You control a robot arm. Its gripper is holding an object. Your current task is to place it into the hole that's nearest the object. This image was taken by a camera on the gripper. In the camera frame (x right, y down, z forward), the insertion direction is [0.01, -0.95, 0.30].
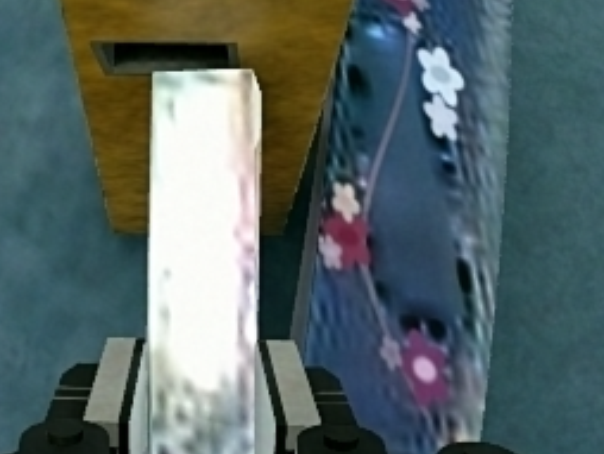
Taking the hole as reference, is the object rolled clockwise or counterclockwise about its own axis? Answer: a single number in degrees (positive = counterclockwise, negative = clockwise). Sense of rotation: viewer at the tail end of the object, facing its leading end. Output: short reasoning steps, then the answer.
Across its leading end, its midline runs from (156, 77) to (256, 75)
Matched to the hole, that would run from (155, 74) to (256, 77)
So it's rolled about 7° counterclockwise
Final answer: 7

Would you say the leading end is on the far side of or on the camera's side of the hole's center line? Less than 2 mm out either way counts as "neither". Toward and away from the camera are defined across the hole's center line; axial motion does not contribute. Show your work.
Leading end at (206, 75), hole at (167, 58)
Gap along the axis ≈ 1.2 mm
Pushed straight in, it lands at (206, 70)
Its miss has a component of 11.2 px away from the camera
Scale that way ≈ 2.58 px/mm
Offset = 11.2 / 2.58 = 4.3 mm
Final answer: Far side

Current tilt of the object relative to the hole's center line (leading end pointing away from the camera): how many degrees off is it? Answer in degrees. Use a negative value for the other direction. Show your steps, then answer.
If it were straight, the object would be seen about 60° from end-on
It's seen about 69° from end-on
Its tail end leans 69 - 60 = 9° away from the camera, so its leading end points towards the camera
Final answer: -9
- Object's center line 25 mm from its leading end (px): (203, 198)
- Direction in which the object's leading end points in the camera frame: [0.02, -0.99, 0.14]
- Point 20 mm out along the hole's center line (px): (164, 151)
